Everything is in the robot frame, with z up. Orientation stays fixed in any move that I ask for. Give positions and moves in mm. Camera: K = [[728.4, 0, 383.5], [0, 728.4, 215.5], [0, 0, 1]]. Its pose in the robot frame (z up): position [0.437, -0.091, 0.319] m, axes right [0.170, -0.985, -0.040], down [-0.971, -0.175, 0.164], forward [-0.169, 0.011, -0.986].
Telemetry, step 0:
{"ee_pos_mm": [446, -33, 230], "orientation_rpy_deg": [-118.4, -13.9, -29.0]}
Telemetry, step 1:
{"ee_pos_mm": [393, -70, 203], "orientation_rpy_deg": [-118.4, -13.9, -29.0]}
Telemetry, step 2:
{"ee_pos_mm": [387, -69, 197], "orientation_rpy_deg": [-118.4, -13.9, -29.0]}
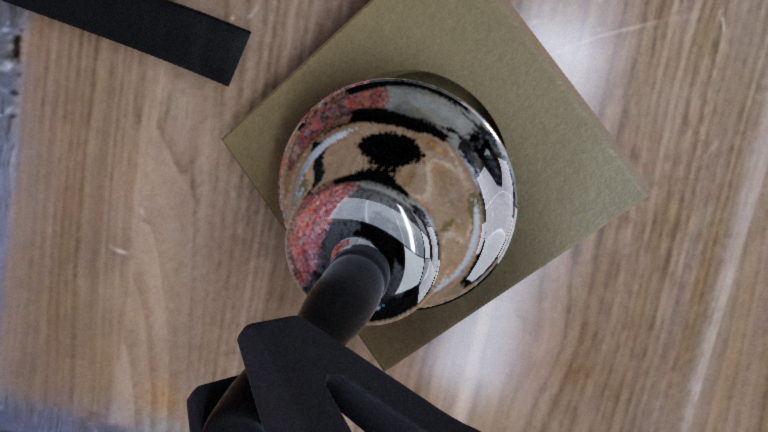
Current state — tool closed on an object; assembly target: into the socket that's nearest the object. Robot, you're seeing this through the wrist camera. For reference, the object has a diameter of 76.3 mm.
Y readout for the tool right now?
-69
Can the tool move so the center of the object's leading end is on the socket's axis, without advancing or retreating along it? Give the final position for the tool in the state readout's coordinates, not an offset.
[388, -58, 194]
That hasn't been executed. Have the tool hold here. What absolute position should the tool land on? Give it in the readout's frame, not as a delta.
[387, -69, 197]
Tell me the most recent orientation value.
[-118.4, -13.9, -29.0]
